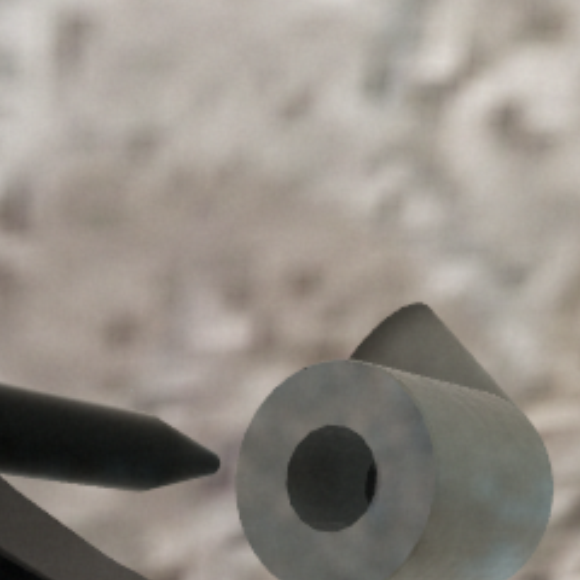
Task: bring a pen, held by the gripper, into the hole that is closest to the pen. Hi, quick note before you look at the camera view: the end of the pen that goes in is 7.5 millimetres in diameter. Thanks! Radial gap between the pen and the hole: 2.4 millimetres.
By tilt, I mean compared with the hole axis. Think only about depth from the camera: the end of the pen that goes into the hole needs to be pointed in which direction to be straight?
Toward the camera
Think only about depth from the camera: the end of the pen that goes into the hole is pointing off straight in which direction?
Away from the camera
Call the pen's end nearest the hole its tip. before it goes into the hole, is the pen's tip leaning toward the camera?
no
